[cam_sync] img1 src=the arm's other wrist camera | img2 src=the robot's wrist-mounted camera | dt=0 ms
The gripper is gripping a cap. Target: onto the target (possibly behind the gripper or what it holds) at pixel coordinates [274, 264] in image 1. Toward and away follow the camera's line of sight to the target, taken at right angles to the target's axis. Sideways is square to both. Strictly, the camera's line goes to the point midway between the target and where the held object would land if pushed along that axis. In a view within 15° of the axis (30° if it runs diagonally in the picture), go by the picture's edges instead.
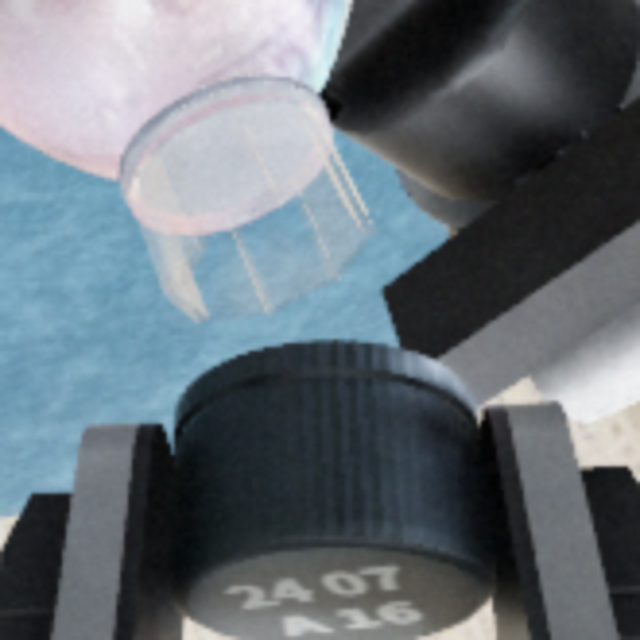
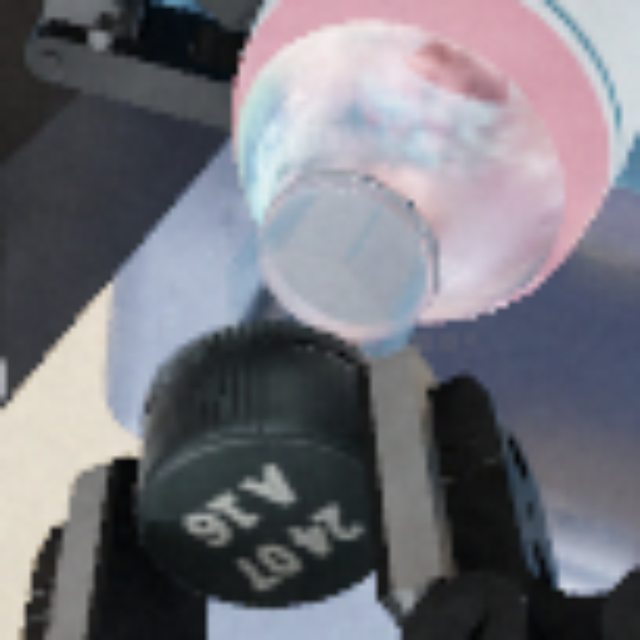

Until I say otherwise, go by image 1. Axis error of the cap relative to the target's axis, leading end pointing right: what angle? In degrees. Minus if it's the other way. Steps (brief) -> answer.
Leading end at (324, 418)
10 mm back along its center line: (328, 512)
If it were straight, that would be at (364, 509)
The difference has a component of 33.4 px left
At about 10.26 px/mm, that's 33.4 / 10.26 = 3.3 mm
Its back end leans asin(3.3 / 10) = 19° that way, so its leading end points right
Answer: 19
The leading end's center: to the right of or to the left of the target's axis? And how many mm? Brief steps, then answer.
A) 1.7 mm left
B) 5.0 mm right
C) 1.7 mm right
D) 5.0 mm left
Leading end at (324, 418), target at (274, 264)
Gap along the axis ≈ 19.4 mm
Pushed straight on, it lands at (258, 264)
Its miss has a component of 15.2 px left
Scale that way ≈ 8.78 px/mm
Offset = 15.2 / 8.78 = 1.7 mm
Answer: A
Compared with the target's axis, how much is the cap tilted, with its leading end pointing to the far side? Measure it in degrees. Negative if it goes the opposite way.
12
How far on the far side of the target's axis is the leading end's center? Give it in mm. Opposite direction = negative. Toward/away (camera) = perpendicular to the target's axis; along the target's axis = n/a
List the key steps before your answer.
Image 1: leading end at (324, 418), target at (274, 264)
Image 2: leading end at (269, 419), target at (308, 321)
Let g be the gap along the axis, d the offset away from image 1's camera, and s the offset to the right in image 1
s ≈ -1.7 mm
In image 1 it looks 16.6 mm out along the axis: 0.9 g + 0.44 d = 16.6
In image 2 it looks 2.3 mm across the axis (right is positive): -0.84 d - 0.54 s = 2.3
Solving: g = 19.2 mm, d = -1.6 mm
Answer: -1.6
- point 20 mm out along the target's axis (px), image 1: (344, 421)
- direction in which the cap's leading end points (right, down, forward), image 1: [0.00, -0.74, 0.67]
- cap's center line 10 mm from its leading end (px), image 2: (269, 475)
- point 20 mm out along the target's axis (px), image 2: (249, 415)
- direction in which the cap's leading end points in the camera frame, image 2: [0.00, -0.47, 0.88]
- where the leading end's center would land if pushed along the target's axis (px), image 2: (324, 327)
